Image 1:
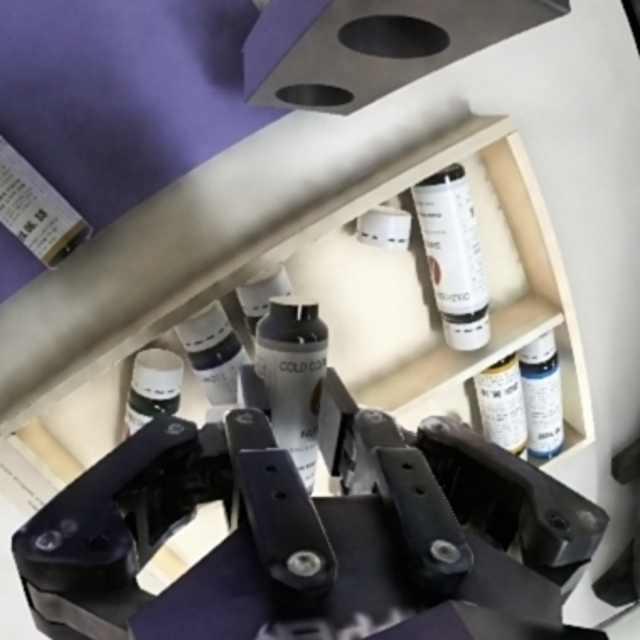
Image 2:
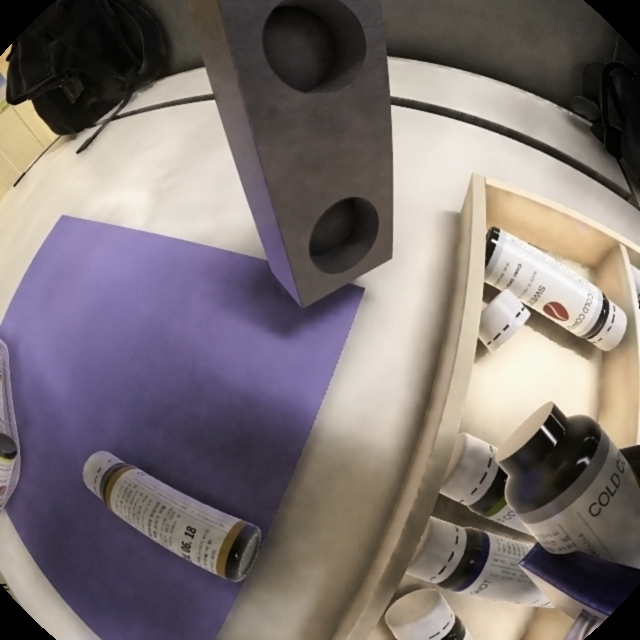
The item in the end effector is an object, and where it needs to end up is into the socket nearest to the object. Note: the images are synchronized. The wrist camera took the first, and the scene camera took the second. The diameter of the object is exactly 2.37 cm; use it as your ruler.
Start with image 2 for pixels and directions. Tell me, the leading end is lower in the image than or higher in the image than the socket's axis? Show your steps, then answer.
Leading end at (524, 431), socket at (346, 237)
Gap along the axis ≈ 65.8 mm
Pushed straight in, it lands at (335, 254)
Its miss has a component of 19.9 px down in the image
Scale that way ≈ 3.46 px/mm
Offset = 19.9 / 3.46 = 5.8 mm
Answer: Lower

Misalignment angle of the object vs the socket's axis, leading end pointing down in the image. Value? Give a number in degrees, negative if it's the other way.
-1

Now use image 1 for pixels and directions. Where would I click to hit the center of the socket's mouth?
(314, 96)

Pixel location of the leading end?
(294, 300)

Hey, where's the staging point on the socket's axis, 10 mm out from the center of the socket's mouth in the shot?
(315, 125)

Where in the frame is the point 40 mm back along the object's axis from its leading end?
(287, 416)

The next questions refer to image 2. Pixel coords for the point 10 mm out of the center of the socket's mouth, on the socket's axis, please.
(368, 253)

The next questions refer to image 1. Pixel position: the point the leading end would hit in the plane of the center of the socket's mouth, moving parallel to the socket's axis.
(297, 97)
